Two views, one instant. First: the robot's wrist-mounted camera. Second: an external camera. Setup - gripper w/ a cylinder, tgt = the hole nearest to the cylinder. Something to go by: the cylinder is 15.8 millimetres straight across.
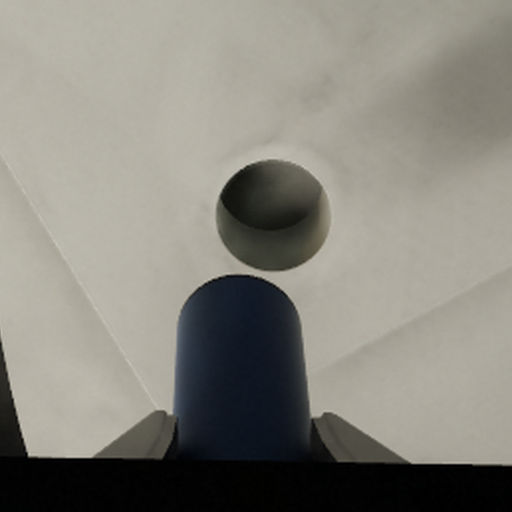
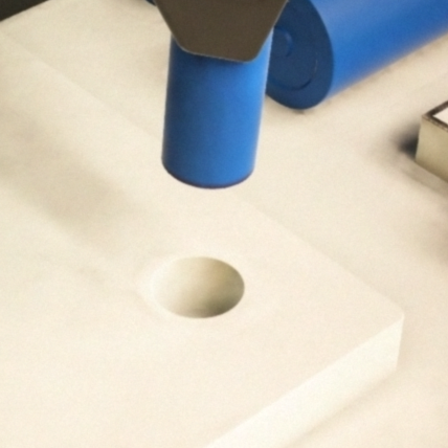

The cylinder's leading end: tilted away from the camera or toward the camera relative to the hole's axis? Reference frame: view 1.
Toward

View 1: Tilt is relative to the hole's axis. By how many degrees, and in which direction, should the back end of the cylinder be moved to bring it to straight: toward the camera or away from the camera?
3.9°, toward the camera

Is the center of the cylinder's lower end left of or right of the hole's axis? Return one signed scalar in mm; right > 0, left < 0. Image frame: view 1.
-5.9
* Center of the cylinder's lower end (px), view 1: (239, 329)
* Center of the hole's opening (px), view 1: (273, 215)
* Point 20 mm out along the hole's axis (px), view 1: (280, 278)
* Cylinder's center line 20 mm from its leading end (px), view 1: (242, 431)
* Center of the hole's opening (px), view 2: (197, 286)
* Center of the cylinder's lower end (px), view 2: (207, 162)
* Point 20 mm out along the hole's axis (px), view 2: (198, 203)
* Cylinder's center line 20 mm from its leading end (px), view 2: (218, 61)
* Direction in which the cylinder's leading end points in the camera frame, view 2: [-0.02, 0.75, 0.66]
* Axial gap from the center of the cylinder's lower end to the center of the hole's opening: 33.6 mm
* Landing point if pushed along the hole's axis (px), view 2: (204, 307)
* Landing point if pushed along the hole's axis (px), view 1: (234, 216)

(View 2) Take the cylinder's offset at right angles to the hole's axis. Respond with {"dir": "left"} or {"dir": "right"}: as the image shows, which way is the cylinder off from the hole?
{"dir": "right"}

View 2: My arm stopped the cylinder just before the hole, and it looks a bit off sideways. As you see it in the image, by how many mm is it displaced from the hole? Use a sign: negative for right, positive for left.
-1.4 mm
